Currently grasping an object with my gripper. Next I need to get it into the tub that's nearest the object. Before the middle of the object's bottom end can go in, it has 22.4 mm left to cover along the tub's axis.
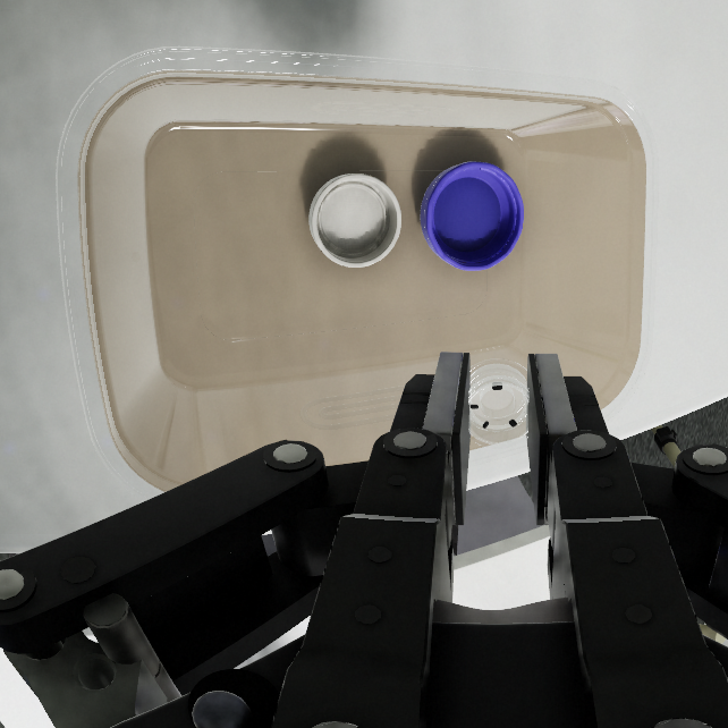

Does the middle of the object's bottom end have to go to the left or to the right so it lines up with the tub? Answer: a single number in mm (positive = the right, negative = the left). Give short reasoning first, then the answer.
Leading end at (496, 392), tub at (414, 286)
Gap along the axis ≈ 22.4 mm
Pushed straight in, it lands at (455, 364)
Its miss has a component of 37.2 px to the right
Scale that way ≈ 3.5 px/mm
Offset = 37.2 / 3.5 = 10.6 mm
=> -10.6

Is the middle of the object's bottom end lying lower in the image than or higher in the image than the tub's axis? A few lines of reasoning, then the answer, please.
Leading end at (496, 392), tub at (414, 286)
Gap along the axis ≈ 22.4 mm
Pushed straight in, it lands at (455, 364)
Its miss has a component of 84.0 px toward the bottom of the picture
Scale that way ≈ 3.61 px/mm
Offset = 84.0 / 3.61 = 23.3 mm
=> Lower

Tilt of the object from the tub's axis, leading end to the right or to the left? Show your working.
Leading end at (496, 392)
10 mm back along its center line: (499, 411)
If it were straight, that would be at (518, 407)
The difference has a component of 17.6 px to the left
At about 3.95 px/mm, that's 17.6 / 3.95 = 4.5 mm
Its tail end leans asin(4.5 / 10) = 27° that way, so its leading end points to the right
=> Right
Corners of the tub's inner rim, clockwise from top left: (81, 68), (649, 102), (639, 400), (131, 509)
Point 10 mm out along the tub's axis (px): (429, 294)
